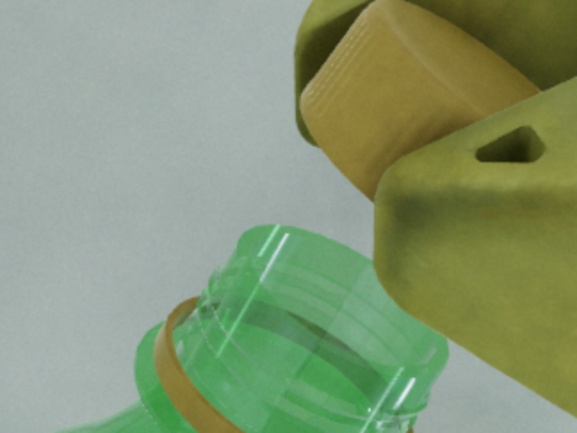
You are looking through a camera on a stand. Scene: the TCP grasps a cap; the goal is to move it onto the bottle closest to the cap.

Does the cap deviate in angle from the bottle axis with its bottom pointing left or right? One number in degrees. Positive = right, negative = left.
-6

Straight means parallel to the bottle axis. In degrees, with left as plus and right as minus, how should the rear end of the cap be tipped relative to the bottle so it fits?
+6°

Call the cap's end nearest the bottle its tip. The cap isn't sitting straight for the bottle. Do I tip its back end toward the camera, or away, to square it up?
Toward

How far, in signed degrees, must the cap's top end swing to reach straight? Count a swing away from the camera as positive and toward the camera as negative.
-2°

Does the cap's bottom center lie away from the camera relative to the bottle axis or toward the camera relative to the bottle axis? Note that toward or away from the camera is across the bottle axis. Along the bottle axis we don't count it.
away

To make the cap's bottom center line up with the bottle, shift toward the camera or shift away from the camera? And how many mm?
toward, 8.2 mm
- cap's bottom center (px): [418, 180]
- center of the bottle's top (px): [345, 298]
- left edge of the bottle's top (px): [241, 233]
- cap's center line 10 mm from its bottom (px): [476, 105]
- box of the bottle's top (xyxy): [237, 224, 448, 377]
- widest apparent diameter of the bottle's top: 242 px
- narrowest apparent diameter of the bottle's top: 100 px
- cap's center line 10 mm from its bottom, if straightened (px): [467, 100]
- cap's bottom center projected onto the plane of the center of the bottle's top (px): [362, 271]
